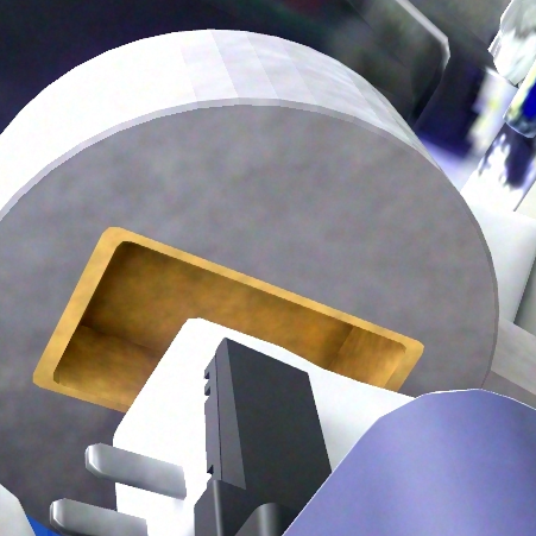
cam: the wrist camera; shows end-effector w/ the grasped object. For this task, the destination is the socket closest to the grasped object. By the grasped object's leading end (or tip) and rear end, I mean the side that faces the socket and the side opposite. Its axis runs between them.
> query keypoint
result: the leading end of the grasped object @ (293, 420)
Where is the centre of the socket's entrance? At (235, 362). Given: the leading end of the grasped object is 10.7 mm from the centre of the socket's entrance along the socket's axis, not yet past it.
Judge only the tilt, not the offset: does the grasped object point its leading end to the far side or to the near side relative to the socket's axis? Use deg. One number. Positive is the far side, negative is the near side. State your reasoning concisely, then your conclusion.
If it were straight, the grasped object would be seen about 39° from end-on
It's seen about 45° from end-on
Its rear end leans 45 - 39 = 6° to the far side, so its leading end points to the near side
Answer: -6
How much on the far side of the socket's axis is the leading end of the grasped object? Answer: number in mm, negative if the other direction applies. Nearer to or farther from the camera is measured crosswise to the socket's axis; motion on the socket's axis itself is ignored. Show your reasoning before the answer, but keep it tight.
Leading end at (293, 420), socket at (235, 362)
Gap along the axis ≈ 10.7 mm
Pushed straight in, it lands at (283, 388)
Its miss has a component of 37.8 px to the far side
Scale that way ≈ 4.04 px/mm
Offset = 37.8 / 4.04 = 9.4 mm
Answer: +9.4
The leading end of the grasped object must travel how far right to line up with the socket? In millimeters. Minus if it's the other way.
-7.8
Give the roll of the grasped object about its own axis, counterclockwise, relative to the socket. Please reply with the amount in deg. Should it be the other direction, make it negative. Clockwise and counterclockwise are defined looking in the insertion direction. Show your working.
Across its leading end, its midline runs from (148, 373) to (419, 461)
Matched to the socket, that would run from (146, 377) to (422, 457)
So it's rolled about 2° clockwise
Answer: -2
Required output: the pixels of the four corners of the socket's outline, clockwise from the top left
(121, 237), (410, 345), (331, 468), (49, 381)
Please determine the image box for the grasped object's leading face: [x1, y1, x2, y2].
[110, 310, 463, 510]
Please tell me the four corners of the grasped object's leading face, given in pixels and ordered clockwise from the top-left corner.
(189, 310), (463, 408), (378, 510), (110, 433)
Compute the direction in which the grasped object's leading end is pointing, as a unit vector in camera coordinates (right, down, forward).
[-0.19, -0.57, 0.80]
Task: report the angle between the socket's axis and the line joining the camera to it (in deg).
35°
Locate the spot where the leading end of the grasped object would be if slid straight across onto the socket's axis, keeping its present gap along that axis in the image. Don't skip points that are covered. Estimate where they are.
(243, 394)
